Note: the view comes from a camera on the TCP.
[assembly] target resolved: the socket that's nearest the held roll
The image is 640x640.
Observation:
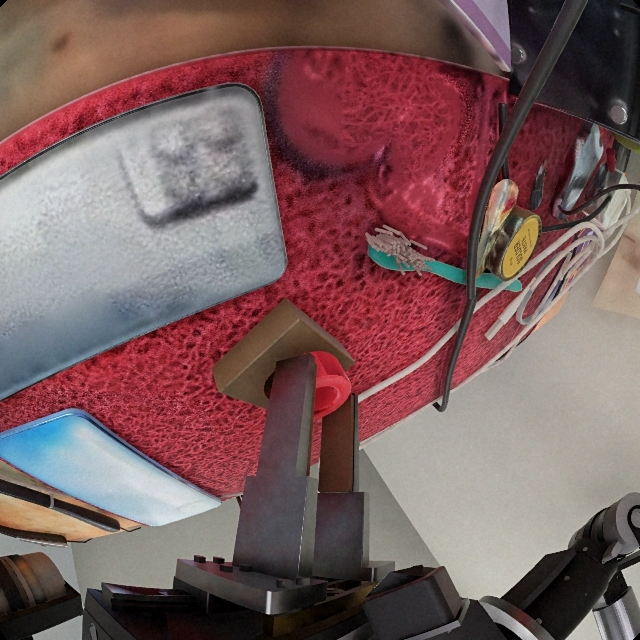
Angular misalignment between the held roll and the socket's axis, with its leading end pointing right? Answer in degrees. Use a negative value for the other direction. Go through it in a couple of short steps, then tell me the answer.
Leading end at (307, 374)
10 mm back along its center line: (315, 391)
If it were straight, that would be at (316, 390)
The difference has a component of 1.7 px left
At about 2.26 px/mm, that's 1.7 / 2.26 = 0.8 mm
Its back end leans asin(0.8 / 10) = 5° that way, so its leading end points right
Answer: 5
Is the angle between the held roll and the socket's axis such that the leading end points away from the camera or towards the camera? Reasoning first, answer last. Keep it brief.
If it were straight, the held roll would be seen about 56° from end-on
It's seen about 53° from end-on
Its back end leans 56 - 53 = 3° towards the camera, so its leading end points away from the camera
Answer: away
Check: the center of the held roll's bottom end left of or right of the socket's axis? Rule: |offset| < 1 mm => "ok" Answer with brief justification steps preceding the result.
Leading end at (307, 374), socket at (295, 380)
Gap along the axis ≈ 1.5 mm
Pushed straight in, it lands at (306, 372)
Its miss has a component of 13.1 px right
Scale that way ≈ 2.14 px/mm
Offset = 13.1 / 2.14 = 6.1 mm
Answer: right
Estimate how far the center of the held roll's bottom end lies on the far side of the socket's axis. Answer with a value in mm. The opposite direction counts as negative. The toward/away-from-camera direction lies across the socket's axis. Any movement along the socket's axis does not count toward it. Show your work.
Leading end at (307, 374), socket at (295, 380)
Gap along the axis ≈ 1.5 mm
Pushed straight in, it lands at (306, 372)
Its miss has a component of 2.3 px towards the camera
Scale that way ≈ 1.2 px/mm
Offset = 2.3 / 1.2 = 1.9 mm
Answer: -1.9
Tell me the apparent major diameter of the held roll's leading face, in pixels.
67 px
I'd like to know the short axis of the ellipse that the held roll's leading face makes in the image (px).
40 px
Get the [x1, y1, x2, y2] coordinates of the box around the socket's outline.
[263, 356, 325, 402]
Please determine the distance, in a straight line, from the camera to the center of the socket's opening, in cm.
14.5 cm
